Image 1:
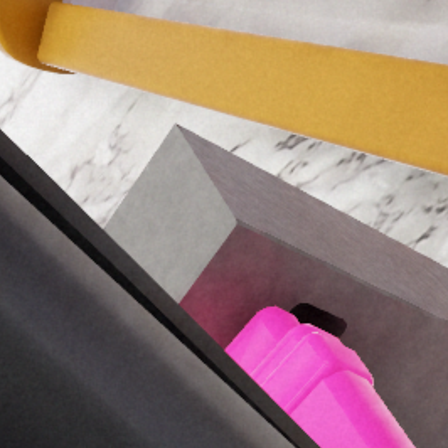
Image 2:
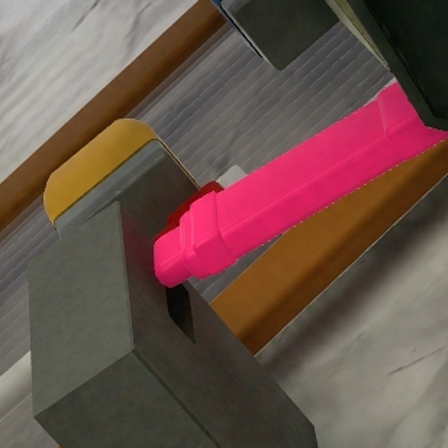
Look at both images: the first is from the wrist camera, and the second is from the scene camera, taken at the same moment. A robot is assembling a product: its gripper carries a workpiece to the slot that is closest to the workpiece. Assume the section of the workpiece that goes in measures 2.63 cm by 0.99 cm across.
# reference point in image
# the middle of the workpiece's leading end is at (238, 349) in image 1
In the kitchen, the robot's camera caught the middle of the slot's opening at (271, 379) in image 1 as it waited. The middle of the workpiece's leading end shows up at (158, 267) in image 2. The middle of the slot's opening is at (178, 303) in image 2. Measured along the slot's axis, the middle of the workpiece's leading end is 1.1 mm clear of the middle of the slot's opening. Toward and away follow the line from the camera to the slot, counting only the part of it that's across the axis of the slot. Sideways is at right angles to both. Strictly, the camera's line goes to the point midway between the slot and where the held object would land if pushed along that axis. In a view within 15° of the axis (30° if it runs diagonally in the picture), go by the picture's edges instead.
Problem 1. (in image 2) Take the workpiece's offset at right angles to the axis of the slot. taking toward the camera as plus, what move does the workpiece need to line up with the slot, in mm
-1.2 mm
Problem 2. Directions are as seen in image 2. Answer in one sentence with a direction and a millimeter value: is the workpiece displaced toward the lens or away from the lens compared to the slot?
It is displaced 1.2 mm toward the lens.
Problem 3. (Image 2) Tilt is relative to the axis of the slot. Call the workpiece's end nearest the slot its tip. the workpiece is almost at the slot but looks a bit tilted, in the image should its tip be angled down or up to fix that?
its tip should be angled down.
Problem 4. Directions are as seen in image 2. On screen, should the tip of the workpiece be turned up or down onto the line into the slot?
down
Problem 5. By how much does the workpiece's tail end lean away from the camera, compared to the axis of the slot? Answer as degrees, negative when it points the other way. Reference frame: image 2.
1
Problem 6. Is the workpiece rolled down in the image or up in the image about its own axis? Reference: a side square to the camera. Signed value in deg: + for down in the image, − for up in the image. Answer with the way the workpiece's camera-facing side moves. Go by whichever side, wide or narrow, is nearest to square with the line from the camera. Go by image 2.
21
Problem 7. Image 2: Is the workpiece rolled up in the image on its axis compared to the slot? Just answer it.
yes
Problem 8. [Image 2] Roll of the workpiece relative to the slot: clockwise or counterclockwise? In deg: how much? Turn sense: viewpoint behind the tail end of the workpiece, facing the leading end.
5° clockwise
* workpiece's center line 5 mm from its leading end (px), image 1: (252, 372)
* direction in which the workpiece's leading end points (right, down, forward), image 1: [-0.40, -0.63, 0.66]
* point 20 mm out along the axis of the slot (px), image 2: (246, 257)
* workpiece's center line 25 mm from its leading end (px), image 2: (246, 214)
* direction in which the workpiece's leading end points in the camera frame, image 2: [-0.84, 0.50, 0.19]
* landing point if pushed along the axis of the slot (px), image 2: (154, 269)
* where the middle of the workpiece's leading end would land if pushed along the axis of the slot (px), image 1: (236, 345)
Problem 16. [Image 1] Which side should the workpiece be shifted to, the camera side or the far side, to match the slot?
The far side, 9.8 mm.
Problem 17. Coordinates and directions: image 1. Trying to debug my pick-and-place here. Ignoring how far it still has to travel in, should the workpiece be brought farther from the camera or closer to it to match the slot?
Farther
